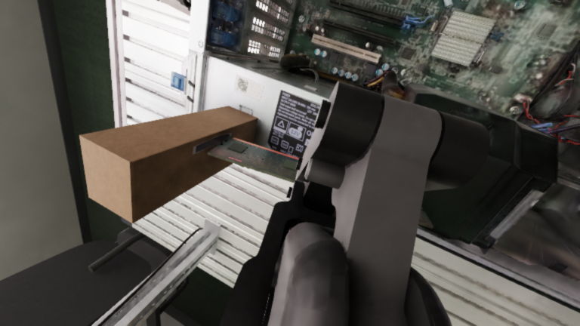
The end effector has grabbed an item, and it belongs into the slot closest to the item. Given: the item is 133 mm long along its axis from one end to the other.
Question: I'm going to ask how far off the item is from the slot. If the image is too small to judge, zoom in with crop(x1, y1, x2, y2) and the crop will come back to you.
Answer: crop(160, 70, 330, 240)
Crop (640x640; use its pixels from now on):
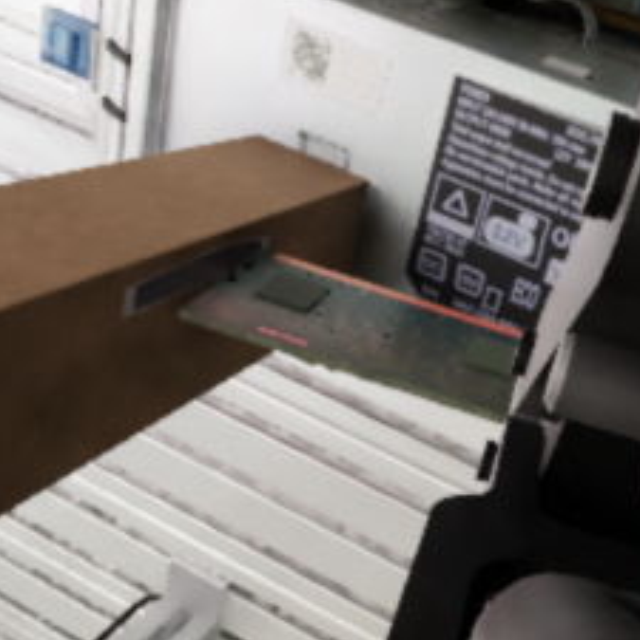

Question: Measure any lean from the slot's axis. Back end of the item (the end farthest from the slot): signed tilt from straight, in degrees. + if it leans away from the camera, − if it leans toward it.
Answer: 8°

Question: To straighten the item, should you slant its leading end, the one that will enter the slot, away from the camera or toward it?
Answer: away

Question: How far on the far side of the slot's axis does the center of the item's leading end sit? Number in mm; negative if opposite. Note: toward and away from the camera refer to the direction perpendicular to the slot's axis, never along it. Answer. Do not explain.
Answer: 0.1

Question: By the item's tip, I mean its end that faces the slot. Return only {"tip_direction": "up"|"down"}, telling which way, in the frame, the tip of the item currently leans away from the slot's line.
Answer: {"tip_direction": "down"}

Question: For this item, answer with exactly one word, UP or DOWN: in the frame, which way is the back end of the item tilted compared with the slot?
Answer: UP

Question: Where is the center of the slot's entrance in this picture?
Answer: (204, 269)

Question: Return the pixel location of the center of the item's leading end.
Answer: (224, 279)

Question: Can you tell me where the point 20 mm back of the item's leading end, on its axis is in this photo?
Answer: (335, 315)

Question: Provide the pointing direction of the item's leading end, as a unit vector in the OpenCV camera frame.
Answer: [-0.95, -0.31, 0.05]

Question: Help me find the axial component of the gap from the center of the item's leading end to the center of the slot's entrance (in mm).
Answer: 4.3

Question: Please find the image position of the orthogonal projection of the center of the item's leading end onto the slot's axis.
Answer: (224, 278)

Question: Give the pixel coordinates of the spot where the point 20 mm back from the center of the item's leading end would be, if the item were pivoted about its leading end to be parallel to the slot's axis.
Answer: (325, 326)

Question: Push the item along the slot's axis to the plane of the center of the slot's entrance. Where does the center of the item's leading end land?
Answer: (204, 270)

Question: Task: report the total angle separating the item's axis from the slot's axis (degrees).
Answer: 11
